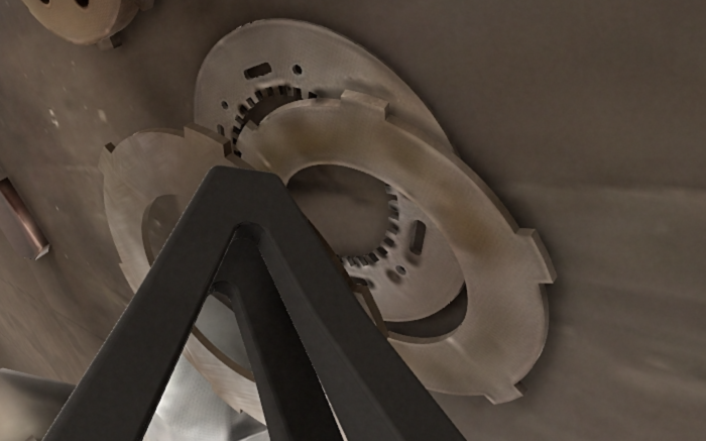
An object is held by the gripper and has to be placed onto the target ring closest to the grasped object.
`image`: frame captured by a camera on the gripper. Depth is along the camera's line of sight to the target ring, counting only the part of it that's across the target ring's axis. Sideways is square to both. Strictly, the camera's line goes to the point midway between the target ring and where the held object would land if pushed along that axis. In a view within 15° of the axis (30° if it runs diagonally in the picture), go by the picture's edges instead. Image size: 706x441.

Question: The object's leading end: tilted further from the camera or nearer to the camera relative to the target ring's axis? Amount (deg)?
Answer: further, 3°
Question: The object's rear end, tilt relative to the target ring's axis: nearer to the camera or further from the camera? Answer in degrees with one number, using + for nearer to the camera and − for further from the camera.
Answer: 3
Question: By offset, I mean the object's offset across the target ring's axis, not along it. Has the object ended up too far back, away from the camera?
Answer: Yes
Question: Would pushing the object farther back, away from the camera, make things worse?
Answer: Yes
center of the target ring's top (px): (361, 256)
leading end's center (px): (222, 287)
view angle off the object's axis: 63°
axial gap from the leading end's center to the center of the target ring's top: 34.8 mm
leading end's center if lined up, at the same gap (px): (284, 338)
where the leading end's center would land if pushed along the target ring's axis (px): (301, 217)
